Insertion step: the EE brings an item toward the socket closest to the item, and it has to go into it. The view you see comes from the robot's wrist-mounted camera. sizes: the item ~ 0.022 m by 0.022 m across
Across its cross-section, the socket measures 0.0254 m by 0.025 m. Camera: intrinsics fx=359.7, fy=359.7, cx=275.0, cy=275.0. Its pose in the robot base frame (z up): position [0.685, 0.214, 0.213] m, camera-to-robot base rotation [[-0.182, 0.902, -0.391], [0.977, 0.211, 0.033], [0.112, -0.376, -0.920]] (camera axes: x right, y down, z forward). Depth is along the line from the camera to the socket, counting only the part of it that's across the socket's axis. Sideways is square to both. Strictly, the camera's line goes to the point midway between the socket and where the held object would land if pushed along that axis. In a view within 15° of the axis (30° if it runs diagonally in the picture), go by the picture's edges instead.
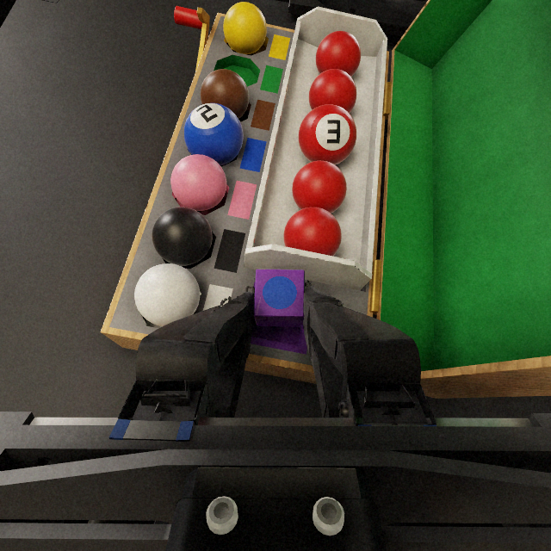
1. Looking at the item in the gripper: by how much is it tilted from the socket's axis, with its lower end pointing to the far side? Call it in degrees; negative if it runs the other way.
6
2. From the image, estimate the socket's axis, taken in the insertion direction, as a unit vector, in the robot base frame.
[0.00, 0.00, -1.00]
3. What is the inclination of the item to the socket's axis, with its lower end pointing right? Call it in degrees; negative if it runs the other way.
6
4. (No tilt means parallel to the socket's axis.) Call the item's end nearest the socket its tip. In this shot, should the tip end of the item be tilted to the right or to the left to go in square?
It should be tilted to the left.
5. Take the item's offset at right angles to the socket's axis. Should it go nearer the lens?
Yes
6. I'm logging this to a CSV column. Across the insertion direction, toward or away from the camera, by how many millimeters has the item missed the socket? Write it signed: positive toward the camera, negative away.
-4
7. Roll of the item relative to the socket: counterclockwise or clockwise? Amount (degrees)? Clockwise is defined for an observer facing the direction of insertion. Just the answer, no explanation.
9° counterclockwise
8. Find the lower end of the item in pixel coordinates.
(280, 304)
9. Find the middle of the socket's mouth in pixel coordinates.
(279, 317)
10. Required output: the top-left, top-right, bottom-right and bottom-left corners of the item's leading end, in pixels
(258, 283), (302, 284), (302, 327), (256, 326)
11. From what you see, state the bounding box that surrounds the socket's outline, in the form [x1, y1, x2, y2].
[249, 289, 307, 346]
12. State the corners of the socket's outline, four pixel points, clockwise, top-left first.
(259, 289), (307, 299), (300, 346), (249, 335)
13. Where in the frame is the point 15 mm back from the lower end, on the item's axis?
(279, 296)
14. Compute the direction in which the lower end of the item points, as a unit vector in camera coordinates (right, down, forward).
[0.02, 0.33, 0.94]
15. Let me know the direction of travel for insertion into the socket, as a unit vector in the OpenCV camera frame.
[-0.11, 0.38, 0.92]
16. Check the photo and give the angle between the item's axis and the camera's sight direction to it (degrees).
14
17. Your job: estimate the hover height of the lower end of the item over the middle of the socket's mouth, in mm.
5
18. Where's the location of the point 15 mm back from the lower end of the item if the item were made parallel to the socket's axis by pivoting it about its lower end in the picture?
(284, 295)
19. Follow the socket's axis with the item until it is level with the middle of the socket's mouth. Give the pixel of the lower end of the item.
(278, 307)
